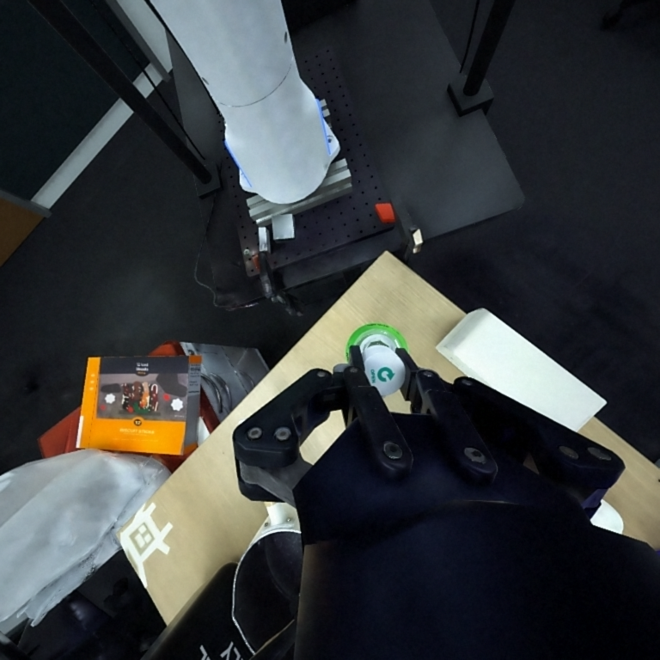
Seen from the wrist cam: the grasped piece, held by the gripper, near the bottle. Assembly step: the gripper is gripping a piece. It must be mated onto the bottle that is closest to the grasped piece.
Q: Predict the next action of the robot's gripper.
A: Tilt the piece's tail end 8° left and 16° up in the image, pivoting on its leading end. Move the piece 1.6 mm right and 9.3 mm up in the image. Then push it straight on.
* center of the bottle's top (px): (378, 352)
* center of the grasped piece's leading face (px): (377, 364)
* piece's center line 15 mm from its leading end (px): (381, 371)
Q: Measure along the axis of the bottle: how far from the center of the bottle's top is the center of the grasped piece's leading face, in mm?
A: Unclear when looking along the axis: probably 2 to 21 mm. A side view would help.
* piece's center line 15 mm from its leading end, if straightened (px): (378, 365)
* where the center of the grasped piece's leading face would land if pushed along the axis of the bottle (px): (376, 364)
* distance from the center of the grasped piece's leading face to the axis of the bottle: 9.4 mm
